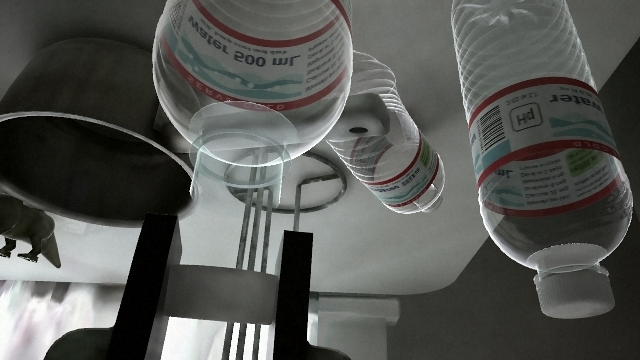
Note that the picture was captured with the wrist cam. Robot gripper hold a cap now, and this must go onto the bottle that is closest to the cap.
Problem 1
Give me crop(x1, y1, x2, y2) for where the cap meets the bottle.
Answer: crop(40, 20, 380, 360)
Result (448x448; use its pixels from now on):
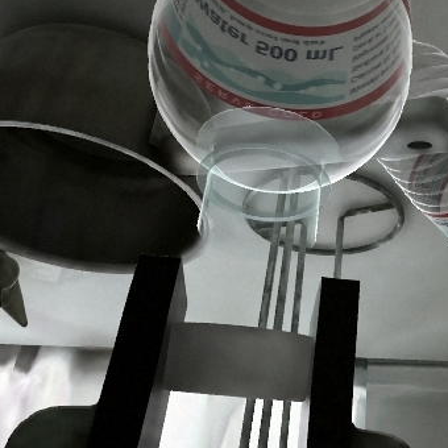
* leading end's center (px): (243, 333)
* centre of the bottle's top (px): (264, 188)
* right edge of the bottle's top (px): (330, 198)
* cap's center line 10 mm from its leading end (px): (236, 388)
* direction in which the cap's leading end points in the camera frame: [0.08, -0.95, 0.29]
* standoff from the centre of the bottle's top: 32 mm
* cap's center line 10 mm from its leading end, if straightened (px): (236, 386)
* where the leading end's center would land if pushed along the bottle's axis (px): (264, 189)
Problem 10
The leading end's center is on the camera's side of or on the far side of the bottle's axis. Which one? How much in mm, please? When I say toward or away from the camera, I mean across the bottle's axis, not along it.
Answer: 0 mm
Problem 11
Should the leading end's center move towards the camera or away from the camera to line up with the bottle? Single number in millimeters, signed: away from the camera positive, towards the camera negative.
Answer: 0
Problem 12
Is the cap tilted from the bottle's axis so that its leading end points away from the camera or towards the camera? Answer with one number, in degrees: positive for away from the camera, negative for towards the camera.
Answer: -15.0
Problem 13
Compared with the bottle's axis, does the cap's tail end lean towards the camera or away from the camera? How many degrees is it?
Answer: away, 15.0°
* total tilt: 15.0°
